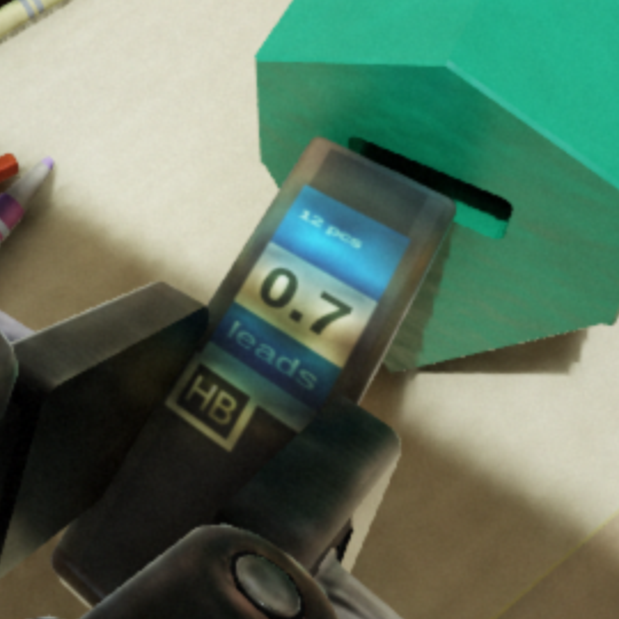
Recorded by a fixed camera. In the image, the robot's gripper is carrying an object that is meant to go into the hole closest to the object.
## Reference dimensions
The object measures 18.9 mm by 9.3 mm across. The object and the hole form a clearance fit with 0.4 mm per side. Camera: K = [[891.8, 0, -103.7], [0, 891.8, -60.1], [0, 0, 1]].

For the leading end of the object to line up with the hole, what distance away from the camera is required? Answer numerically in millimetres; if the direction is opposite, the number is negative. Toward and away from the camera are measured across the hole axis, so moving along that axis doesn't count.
-2.1

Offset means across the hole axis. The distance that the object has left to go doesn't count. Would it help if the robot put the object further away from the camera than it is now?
No

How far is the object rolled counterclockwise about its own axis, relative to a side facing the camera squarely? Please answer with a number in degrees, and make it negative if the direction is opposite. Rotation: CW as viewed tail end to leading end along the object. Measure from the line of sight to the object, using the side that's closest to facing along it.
+6.4

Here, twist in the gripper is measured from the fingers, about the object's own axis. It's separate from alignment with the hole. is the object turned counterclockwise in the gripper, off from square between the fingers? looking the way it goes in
no

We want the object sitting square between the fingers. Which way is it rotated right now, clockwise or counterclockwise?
Right now it's rotated clockwise, by 5.0°.

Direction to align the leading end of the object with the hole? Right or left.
Right

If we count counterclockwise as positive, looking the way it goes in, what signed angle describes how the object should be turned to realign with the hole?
3.9°

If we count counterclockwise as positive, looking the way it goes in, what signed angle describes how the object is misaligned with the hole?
-3.9°
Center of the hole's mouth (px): (423, 186)
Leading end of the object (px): (380, 179)
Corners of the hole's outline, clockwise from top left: (348, 133), (515, 202), (502, 243), (345, 172)
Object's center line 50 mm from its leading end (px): (193, 506)
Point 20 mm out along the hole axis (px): (359, 309)
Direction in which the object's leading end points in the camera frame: [0.65, -0.65, 0.40]

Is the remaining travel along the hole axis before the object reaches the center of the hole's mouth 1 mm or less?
Yes
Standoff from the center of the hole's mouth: 0.8 mm
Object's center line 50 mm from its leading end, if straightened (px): (199, 509)
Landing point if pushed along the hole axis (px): (383, 174)
